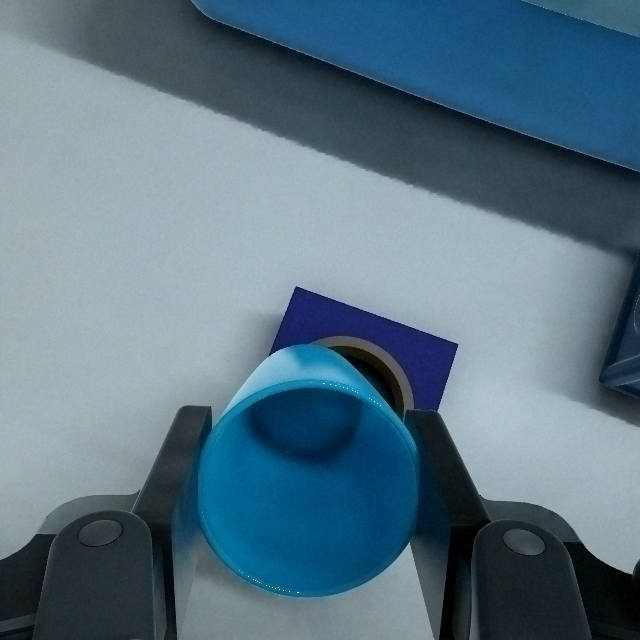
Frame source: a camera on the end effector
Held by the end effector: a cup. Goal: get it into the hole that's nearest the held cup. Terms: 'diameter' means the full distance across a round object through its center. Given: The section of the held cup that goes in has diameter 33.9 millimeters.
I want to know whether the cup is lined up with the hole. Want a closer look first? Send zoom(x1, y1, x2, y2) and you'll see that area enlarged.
zoom(160, 250, 510, 600)
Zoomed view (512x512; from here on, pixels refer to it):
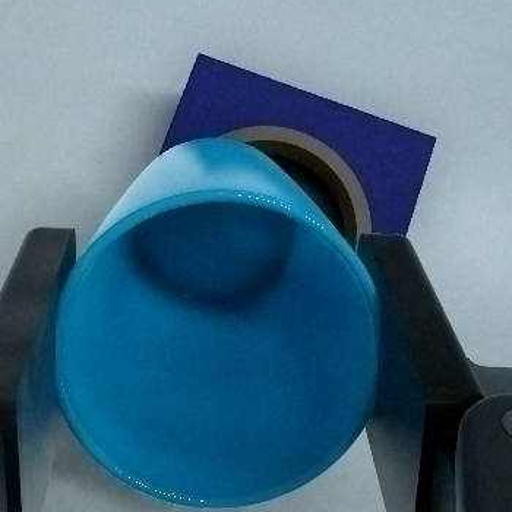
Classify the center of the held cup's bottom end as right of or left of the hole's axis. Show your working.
Leading end at (212, 222), hole at (266, 228)
Gap along the axis ≈ 14.4 mm
Pushed straight in, it lands at (212, 229)
Its miss has a component of 54.0 px left
Scale that way ≈ 5.19 px/mm
Offset = 54.0 / 5.19 = 10.4 mm
Final answer: left
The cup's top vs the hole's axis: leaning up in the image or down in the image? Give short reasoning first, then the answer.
Leading end at (212, 222)
50 mm back along its center line: (218, 343)
If it were straight, that would be at (213, 178)
The difference has a component of 162.6 px down in the image
At about 8.3 px/mm, that's 162.6 / 8.3 = 19.6 mm
Its top leans asin(19.6 / 50) = 23° that way, so its leading end points up in the image
Final answer: down
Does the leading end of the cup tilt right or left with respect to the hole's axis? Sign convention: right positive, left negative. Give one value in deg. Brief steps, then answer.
Leading end at (212, 222)
50 mm back along its center line: (218, 343)
If it were straight, that would be at (213, 178)
The difference has a component of 5.9 px right
At about 8.19 px/mm, that's 5.9 / 8.19 = 0.7 mm
Its top leans asin(0.7 / 50) = 1° that way, so its leading end points left
Final answer: -1
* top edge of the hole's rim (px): (265, 139)
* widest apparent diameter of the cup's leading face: 175 px
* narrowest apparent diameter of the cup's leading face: 167 px
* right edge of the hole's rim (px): (356, 229)
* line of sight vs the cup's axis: 17 degrees
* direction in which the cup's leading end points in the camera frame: [-0.04, -0.16, 0.99]
